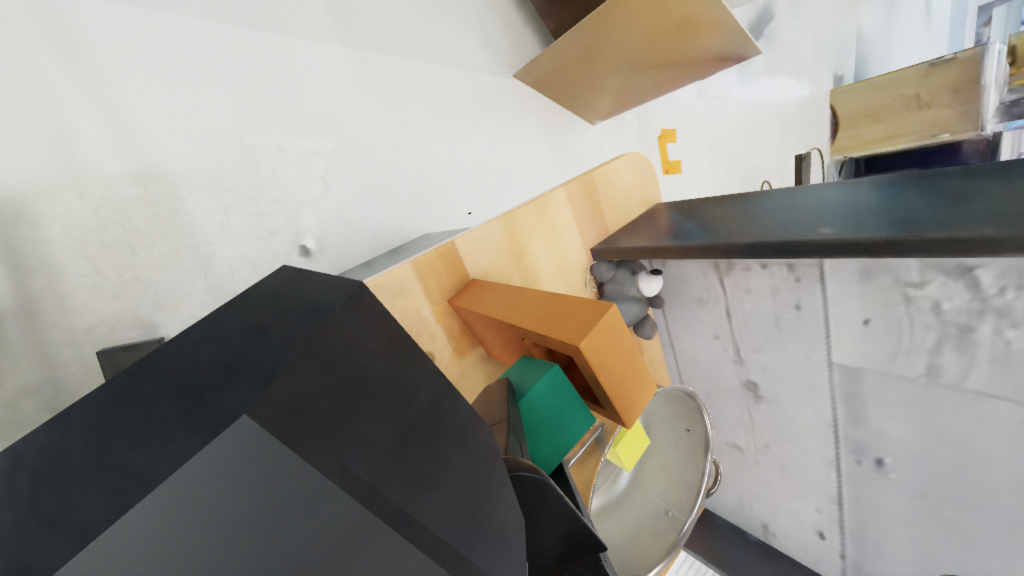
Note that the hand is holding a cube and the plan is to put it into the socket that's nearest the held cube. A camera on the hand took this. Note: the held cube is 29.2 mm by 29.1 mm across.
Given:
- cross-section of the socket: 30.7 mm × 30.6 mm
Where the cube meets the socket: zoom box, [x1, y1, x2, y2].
[490, 280, 640, 430]
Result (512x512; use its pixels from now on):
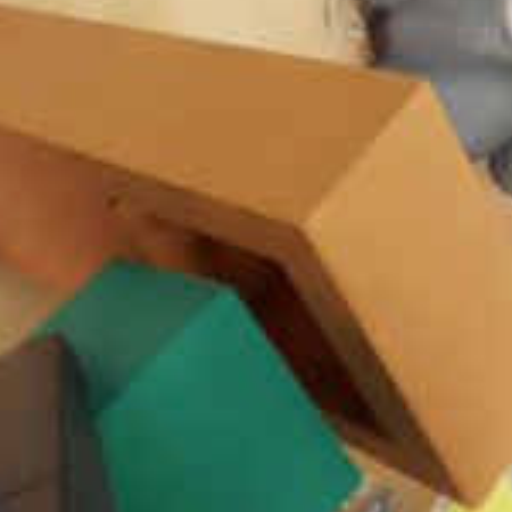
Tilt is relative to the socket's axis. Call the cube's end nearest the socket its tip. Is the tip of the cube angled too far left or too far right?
Too far right
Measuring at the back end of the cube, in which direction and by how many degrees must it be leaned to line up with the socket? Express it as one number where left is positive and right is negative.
-4.2°
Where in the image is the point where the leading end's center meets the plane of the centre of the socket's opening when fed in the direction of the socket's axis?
[247, 339]
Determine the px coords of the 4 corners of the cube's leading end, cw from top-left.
[114, 252], [232, 283], [368, 479], [232, 417]
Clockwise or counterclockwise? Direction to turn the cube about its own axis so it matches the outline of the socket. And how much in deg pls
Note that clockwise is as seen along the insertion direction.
clockwise, 13.2 degrees
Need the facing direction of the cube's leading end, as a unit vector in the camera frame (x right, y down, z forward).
[0.72, -0.59, 0.36]
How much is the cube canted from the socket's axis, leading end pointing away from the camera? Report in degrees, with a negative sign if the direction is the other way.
+0.7
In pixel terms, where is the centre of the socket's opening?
[244, 315]
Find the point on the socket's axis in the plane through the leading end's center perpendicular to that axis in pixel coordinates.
[228, 334]
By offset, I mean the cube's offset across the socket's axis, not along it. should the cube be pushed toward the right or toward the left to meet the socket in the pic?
toward the left
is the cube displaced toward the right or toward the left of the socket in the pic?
toward the right
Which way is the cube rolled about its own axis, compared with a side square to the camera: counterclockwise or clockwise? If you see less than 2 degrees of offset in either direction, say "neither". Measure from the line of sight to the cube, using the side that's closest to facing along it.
clockwise
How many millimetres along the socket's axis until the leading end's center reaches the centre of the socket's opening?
3.0 mm
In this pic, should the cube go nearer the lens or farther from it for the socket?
Nearer
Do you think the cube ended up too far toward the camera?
No
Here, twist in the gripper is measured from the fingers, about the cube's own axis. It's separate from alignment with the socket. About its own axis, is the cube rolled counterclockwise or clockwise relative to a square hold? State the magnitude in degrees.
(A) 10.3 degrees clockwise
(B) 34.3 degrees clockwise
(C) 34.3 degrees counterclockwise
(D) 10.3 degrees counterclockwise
D
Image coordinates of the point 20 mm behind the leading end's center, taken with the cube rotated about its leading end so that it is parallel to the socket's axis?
[125, 486]
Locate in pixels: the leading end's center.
[232, 358]
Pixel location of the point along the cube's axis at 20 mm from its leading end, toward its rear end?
[116, 477]
